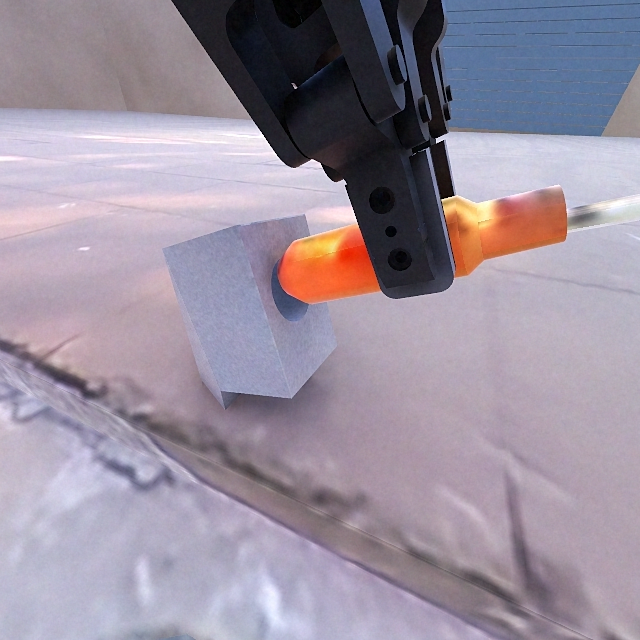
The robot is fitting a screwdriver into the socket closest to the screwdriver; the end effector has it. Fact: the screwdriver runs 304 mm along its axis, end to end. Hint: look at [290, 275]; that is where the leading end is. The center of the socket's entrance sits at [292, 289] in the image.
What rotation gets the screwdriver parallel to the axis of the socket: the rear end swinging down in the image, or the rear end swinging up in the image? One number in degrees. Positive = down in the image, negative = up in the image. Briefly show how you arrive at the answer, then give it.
Leading end at [290, 275]
50 mm back along its center line: [396, 253]
If it were straight, that would be at [398, 257]
The difference has a component of 4.8 px up in the image
At about 2.76 px/mm, that's 4.8 / 2.76 = 1.7 mm
Its rear end leans asin(1.7 / 50) = 2° that way, so its leading end points down in the image
Answer: +2

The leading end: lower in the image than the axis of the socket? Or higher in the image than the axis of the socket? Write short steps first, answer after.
Leading end at [290, 275], socket at [292, 289]
Gap along the axis ≈ 2.2 mm
Pushed straight in, it lands at [286, 276]
Its miss has a component of 13.7 px up in the image
Scale that way ≈ 2.14 px/mm
Offset = 13.7 / 2.14 = 6.4 mm
Answer: Higher

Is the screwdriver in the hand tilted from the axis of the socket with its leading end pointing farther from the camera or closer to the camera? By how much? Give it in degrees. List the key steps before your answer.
Leading end at [290, 275]
50 mm back along its center line: [396, 253]
If it were straight, that would be at [398, 257]
The difference has a component of 1.5 px closer to the camera
At about 0.69 px/mm, that's 1.5 / 0.69 = 2.2 mm
Its rear end leans asin(2.2 / 50) = 3° that way, so its leading end points farther from the camera
Answer: 3° farther

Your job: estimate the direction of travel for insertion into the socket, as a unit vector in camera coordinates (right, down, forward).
[-0.86, 0.05, 0.51]
